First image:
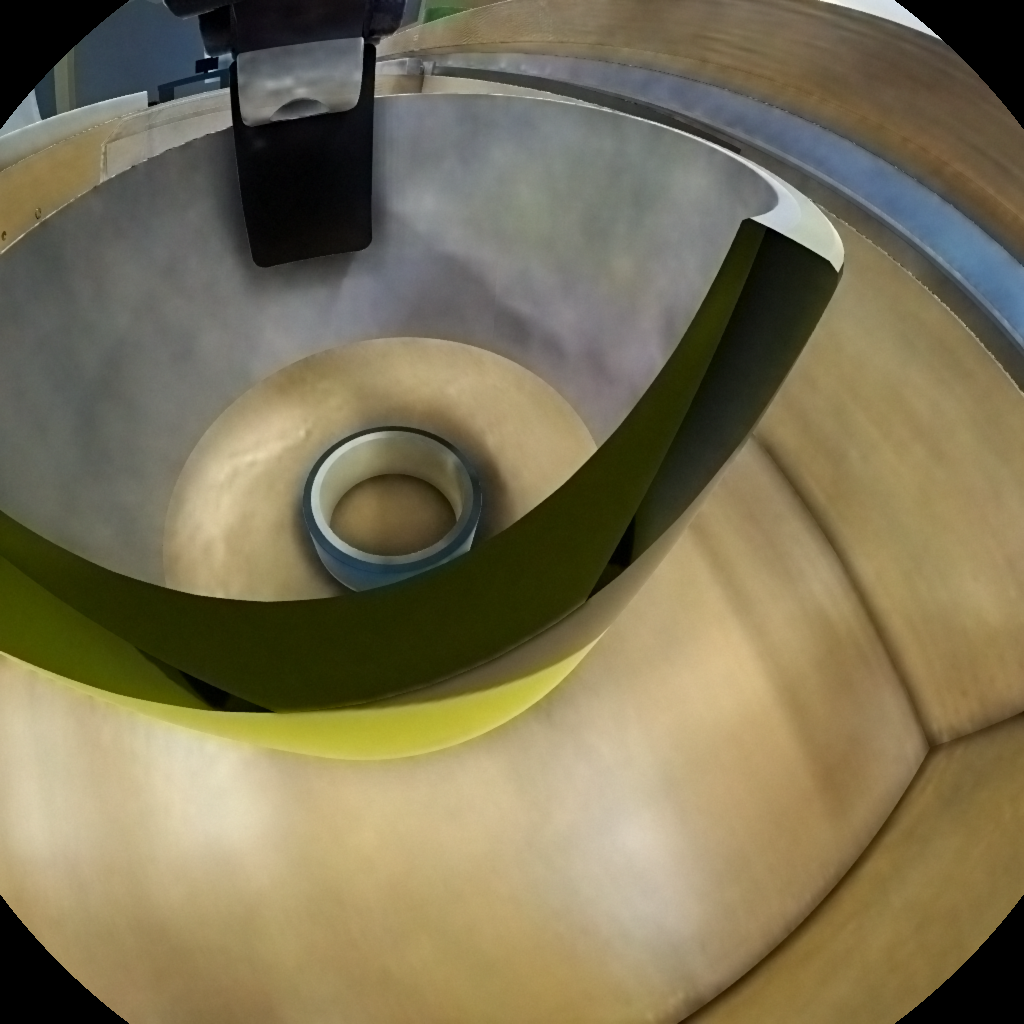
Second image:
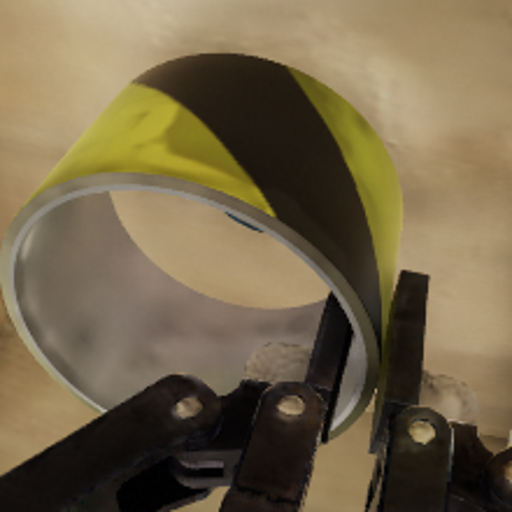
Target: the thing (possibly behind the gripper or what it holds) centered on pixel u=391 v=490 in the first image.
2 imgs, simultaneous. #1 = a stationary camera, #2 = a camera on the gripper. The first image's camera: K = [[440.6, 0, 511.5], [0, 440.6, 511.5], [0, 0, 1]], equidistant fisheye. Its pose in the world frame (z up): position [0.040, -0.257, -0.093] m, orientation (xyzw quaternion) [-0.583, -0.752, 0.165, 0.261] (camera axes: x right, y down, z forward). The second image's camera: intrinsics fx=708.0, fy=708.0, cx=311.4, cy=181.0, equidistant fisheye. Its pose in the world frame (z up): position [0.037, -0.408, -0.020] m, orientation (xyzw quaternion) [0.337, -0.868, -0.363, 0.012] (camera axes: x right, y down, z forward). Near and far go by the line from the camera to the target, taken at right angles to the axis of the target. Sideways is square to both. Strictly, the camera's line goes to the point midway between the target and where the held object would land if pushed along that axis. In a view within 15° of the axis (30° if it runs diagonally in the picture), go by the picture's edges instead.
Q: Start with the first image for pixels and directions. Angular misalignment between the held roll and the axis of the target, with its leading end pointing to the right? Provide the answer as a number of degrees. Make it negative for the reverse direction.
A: 7

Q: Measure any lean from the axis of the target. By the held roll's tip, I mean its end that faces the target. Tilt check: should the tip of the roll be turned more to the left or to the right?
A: left

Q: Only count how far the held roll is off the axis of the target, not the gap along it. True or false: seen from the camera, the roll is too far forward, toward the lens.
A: True

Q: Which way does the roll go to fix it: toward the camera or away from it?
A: Away from the camera, 4 mm.
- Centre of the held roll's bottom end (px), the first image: [369, 475]
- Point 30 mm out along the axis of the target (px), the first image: [390, 361]
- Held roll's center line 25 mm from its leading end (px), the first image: [336, 350]
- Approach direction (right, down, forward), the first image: [-0.20, 0.55, 0.81]
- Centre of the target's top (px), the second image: [264, 190]
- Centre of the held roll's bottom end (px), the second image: [240, 201]
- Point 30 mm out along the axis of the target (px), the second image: [232, 267]
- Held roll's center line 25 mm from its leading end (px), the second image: [213, 260]
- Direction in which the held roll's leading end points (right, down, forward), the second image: [0.18, -0.55, 0.81]
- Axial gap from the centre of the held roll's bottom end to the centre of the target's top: 11 mm
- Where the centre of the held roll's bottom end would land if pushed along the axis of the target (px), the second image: [252, 176]
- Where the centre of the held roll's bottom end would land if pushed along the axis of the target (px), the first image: [372, 511]
